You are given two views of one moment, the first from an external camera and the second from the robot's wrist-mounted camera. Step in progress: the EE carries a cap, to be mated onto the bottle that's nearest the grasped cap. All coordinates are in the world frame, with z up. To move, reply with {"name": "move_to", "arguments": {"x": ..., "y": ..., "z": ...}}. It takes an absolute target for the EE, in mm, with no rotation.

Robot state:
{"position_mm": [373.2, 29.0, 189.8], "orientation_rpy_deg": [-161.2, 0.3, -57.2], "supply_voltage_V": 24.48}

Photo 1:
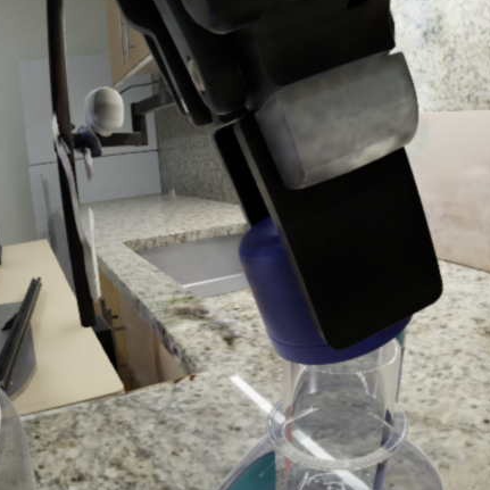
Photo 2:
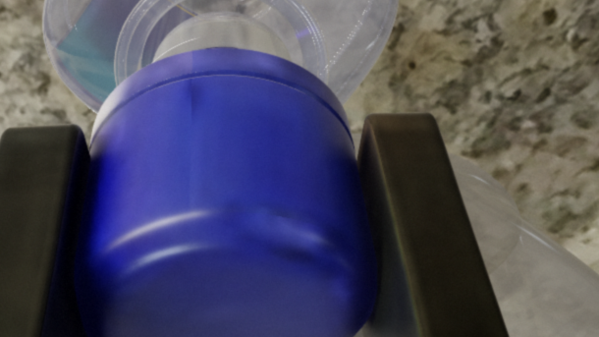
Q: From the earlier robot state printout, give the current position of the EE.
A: [373.2, 29.0, 189.8]
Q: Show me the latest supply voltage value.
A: 24.48 V
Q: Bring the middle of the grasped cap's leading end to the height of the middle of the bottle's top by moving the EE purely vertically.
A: {"name": "move_to", "arguments": {"x": 373.2, "y": 29.0, "z": 183.7}}
